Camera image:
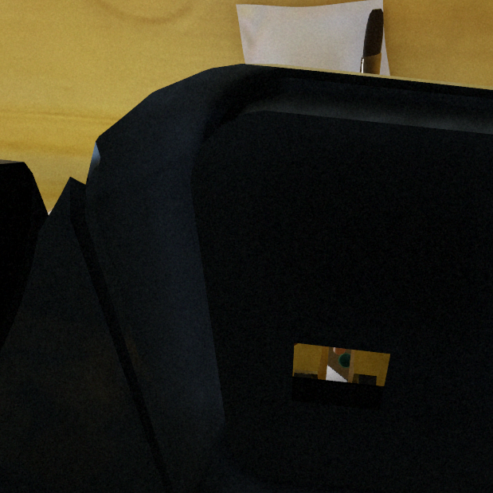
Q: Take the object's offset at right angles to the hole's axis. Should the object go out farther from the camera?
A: Yes
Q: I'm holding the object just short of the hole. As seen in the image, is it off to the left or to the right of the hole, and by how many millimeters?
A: To the left, 5 mm
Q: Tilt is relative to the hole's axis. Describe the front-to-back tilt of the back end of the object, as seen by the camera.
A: Leaning toward the camera
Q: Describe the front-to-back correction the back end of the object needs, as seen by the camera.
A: Leaning away from the camera
